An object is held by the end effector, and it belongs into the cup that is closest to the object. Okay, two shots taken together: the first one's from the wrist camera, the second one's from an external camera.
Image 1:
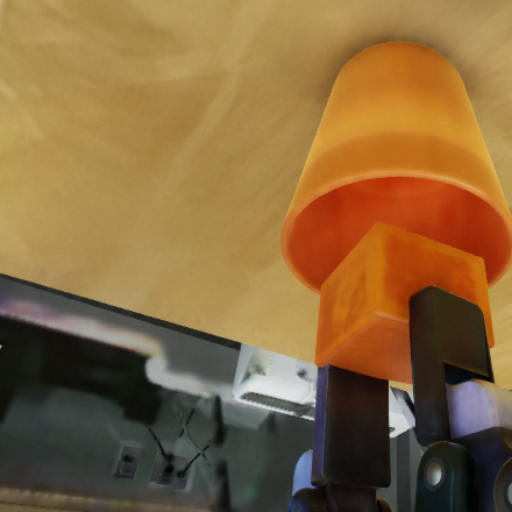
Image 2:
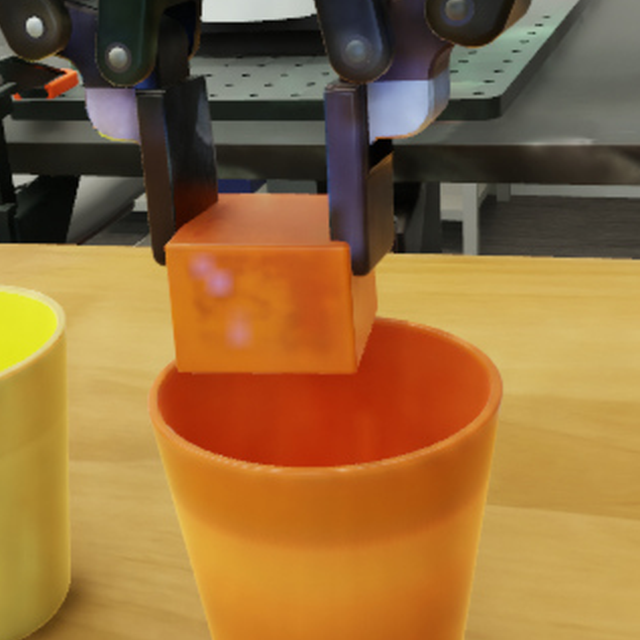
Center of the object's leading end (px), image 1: x=399, y=271
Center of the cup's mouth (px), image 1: x=399, y=255
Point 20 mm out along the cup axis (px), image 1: x=399, y=307
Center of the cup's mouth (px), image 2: x=321, y=384
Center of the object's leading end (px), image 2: x=281, y=340
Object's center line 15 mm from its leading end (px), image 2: x=276, y=275
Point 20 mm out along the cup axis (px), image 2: x=315, y=300
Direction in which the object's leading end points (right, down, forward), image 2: [0.10, 0.93, 0.36]
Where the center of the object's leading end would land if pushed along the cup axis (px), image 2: x=286, y=392
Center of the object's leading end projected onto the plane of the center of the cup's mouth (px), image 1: x=399, y=239
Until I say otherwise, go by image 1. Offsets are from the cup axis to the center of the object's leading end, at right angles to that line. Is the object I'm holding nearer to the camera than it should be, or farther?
It's nearer than it should be.
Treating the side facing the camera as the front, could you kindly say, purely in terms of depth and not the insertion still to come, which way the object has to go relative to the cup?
Toward the back
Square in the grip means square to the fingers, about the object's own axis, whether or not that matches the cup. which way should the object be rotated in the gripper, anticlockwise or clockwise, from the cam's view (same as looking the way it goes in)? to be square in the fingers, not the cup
clockwise
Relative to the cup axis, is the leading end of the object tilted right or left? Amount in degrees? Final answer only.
1.4 degrees left
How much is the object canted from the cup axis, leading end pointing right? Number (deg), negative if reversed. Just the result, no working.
-1.4
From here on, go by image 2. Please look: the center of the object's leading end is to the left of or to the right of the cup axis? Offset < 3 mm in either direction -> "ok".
Left
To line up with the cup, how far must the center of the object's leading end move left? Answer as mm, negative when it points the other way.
-7.9
